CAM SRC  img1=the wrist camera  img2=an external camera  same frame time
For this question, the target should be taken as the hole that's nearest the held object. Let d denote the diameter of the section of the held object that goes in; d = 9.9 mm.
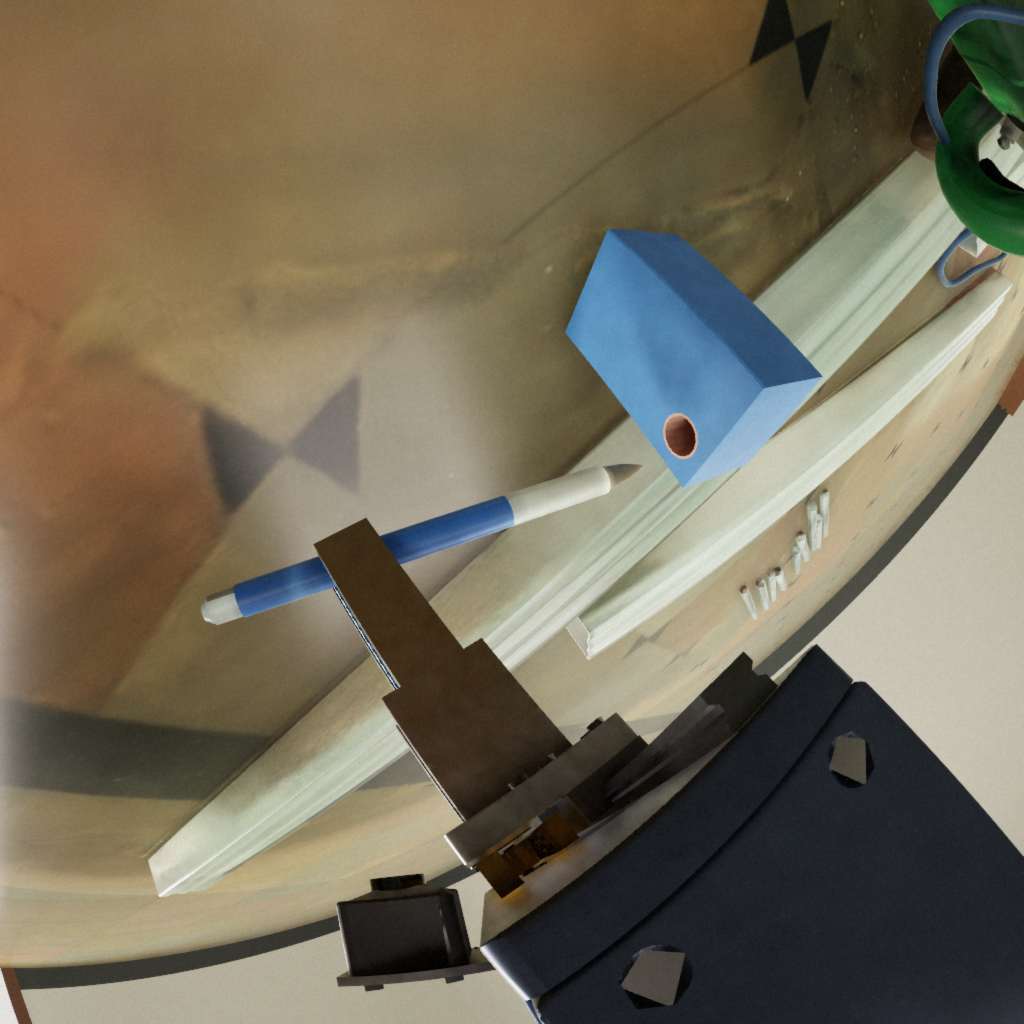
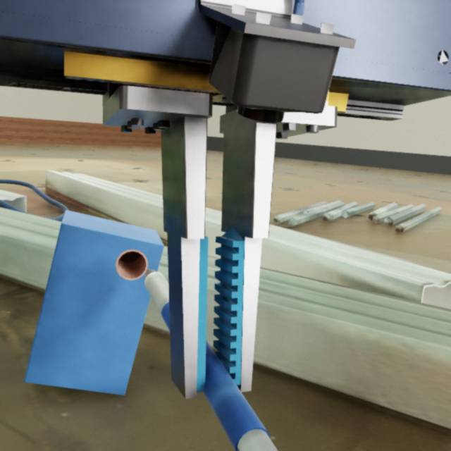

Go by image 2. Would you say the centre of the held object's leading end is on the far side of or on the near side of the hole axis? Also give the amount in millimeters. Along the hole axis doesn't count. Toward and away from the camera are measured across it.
0.9 mm to the near side

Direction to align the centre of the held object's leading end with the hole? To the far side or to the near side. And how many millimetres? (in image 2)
0.9 mm to the far side

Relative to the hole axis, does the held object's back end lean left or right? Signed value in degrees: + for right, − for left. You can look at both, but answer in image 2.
5

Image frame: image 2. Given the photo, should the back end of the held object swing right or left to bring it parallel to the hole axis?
Left

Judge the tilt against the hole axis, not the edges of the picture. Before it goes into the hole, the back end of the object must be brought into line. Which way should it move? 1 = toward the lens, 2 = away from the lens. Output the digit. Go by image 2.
1

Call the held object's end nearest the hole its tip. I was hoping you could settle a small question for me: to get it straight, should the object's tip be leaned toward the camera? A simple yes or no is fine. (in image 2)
No
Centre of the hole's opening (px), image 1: (680, 436)
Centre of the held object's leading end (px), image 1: (641, 466)
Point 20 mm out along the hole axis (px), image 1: (641, 446)
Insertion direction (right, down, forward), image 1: [0.86, -0.27, 0.44]
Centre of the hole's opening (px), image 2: (132, 264)
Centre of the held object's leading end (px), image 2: (147, 269)
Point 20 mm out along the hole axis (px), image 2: (134, 275)
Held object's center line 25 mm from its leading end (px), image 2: (158, 287)
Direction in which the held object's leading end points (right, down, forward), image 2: [-0.34, -0.26, 0.90]
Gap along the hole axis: 19.6 mm
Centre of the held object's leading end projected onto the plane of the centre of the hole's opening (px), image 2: (144, 259)
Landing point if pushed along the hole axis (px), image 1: (679, 454)

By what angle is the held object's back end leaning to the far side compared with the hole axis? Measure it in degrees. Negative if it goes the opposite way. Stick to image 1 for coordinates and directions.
8

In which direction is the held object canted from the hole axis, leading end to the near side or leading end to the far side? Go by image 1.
Near side
